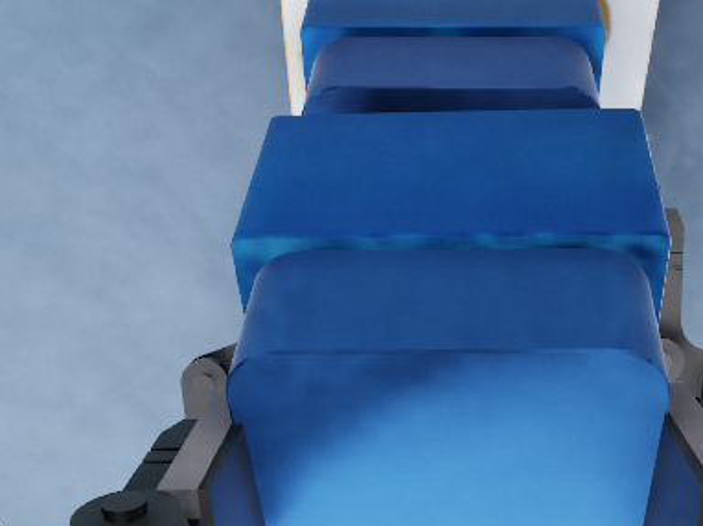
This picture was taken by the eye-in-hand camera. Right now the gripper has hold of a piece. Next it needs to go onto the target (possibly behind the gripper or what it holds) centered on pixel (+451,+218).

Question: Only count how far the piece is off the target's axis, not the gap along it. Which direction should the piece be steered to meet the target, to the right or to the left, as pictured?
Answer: It should be steered to the left.
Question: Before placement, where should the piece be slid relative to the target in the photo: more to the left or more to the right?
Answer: It should be slid more to the left.
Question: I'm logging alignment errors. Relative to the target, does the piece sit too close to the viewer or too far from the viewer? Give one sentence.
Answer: It sits too close to the viewer.
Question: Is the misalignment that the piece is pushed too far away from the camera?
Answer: No
